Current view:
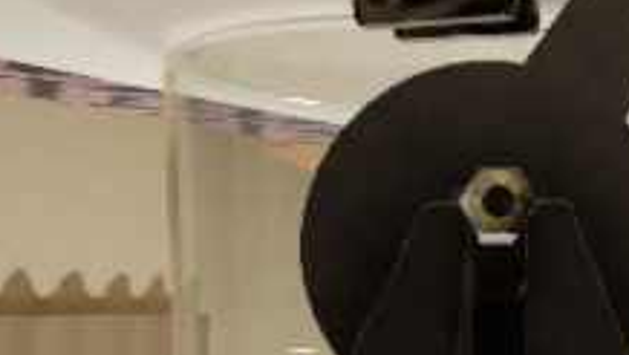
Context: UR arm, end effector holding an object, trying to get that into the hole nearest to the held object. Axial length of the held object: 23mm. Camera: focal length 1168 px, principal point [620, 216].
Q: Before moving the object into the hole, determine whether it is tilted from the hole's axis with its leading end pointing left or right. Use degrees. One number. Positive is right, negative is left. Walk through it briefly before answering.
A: Leading end at [495, 217]
20 mm back along its center line: [498, 203]
If it were straight, that would be at [497, 200]
The difference has a component of 0.6 px right
At about 11.71 px/mm, that's 0.6 / 11.71 = 0.1 mm
Its back end leans asin(0.1 / 20) = 0° that way
Answer: 0

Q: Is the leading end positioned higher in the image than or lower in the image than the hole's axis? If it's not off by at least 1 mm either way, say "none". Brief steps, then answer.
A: Leading end at [495, 217], hole at [491, 243]
Gap along the axis ≈ 4.1 mm
Pushed straight in, it lands at [495, 219]
Its miss has a component of 24.0 px up in the image
Scale that way ≈ 9.4 px/mm
Offset = 24.0 / 9.4 = 2.6 mm
Answer: higher

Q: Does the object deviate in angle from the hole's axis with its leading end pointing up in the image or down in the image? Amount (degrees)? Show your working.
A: Leading end at [495, 217]
20 mm back along its center line: [498, 203]
If it were straight, that would be at [497, 200]
The difference has a component of 3.1 px down in the image
At about 11.61 px/mm, that's 3.1 / 11.61 = 0.3 mm
Its back end leans asin(0.3 / 20) = 1° that way, so its leading end points up in the image
Answer: 1° up

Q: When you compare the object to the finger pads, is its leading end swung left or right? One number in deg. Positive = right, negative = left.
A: -4

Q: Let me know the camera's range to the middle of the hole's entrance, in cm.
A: 12.5 cm

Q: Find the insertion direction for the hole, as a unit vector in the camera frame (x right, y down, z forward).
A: [-0.11, 0.07, 0.99]

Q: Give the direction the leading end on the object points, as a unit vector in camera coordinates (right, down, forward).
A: [-0.12, 0.06, 0.99]

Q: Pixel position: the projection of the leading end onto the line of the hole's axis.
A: [491, 241]

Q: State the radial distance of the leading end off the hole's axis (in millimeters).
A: 2.6
